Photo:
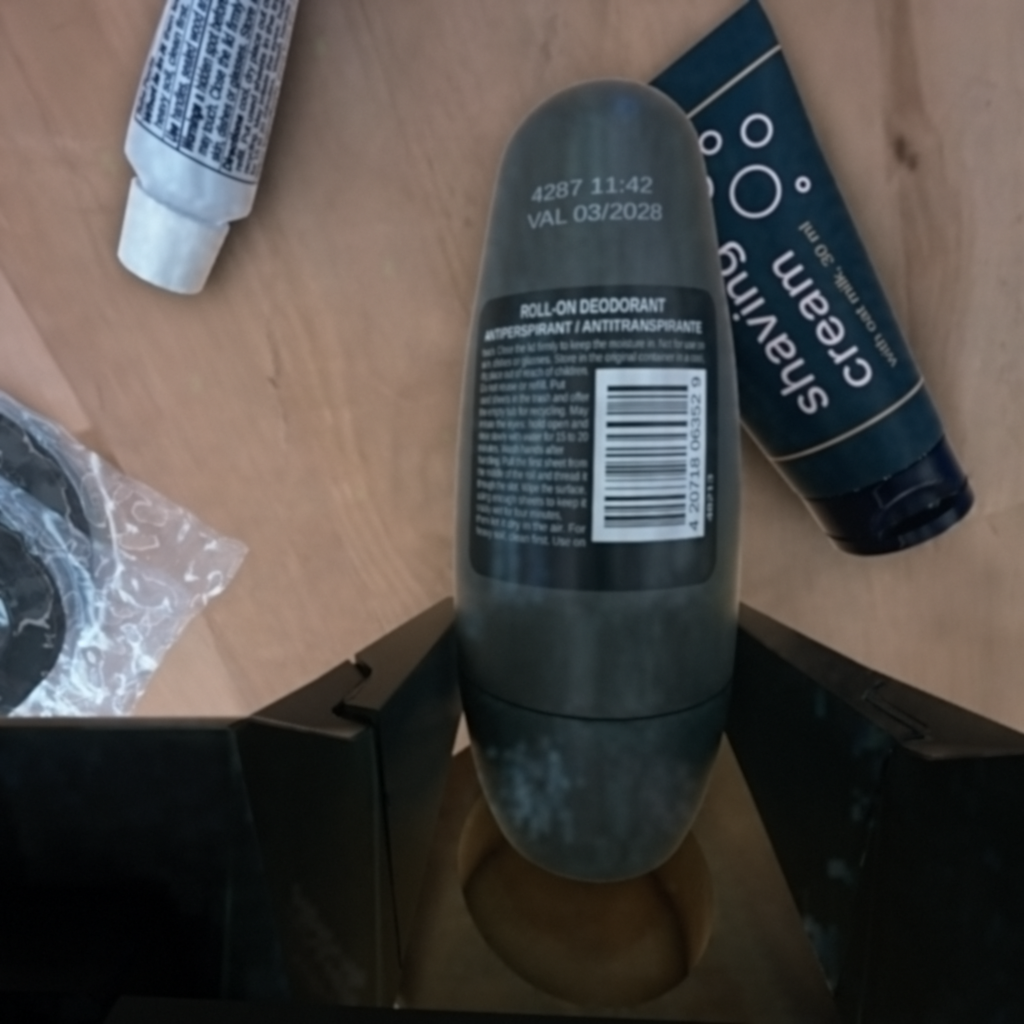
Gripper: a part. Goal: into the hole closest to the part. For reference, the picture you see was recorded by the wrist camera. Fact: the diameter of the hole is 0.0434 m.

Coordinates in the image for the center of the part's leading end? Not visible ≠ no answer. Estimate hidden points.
[588, 815]
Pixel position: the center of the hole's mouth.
[584, 858]
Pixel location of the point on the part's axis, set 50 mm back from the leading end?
[592, 534]
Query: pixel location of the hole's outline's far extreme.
[601, 763]
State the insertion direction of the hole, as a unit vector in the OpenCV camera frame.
[-0.08, 0.92, 0.39]
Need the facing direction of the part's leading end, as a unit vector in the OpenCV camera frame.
[0.01, 0.99, 0.16]
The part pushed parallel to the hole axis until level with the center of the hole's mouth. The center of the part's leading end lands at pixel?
[583, 840]
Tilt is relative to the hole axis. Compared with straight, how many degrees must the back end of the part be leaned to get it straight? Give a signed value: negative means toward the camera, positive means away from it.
-11.9°
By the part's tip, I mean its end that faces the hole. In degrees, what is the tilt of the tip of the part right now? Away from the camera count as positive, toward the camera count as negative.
-11.9°
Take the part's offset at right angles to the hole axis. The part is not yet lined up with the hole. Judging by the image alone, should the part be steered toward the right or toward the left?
Toward the right
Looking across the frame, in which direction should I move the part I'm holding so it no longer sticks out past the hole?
To the right.
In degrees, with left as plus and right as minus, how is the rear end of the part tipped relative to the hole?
+8.7°
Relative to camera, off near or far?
Far
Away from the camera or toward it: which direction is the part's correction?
Toward the camera.
